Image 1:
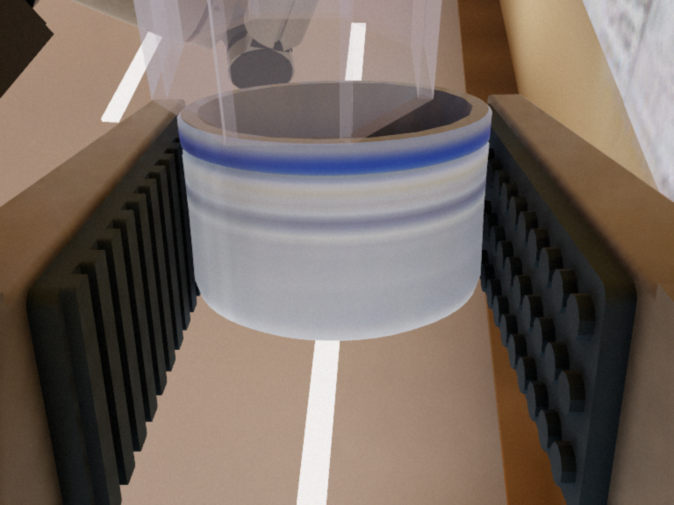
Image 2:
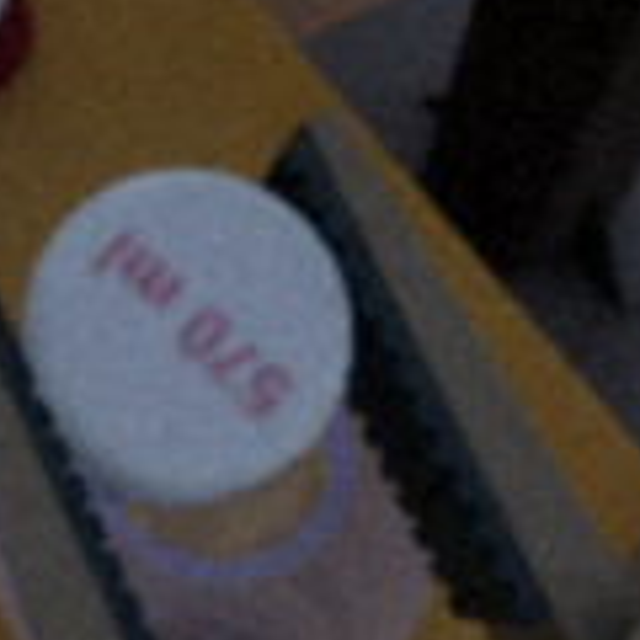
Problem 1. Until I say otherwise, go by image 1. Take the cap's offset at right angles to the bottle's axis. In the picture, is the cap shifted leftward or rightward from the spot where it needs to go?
It's shifted rightward.

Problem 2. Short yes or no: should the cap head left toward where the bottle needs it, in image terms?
Yes

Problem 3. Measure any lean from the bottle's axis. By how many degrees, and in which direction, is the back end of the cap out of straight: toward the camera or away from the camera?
19°, toward the camera

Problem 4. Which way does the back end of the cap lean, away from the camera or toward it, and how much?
Toward the camera, 19 degrees.

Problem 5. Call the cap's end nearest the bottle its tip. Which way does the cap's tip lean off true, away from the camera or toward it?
Away

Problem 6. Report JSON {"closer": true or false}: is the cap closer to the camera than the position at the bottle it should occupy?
{"closer": false}
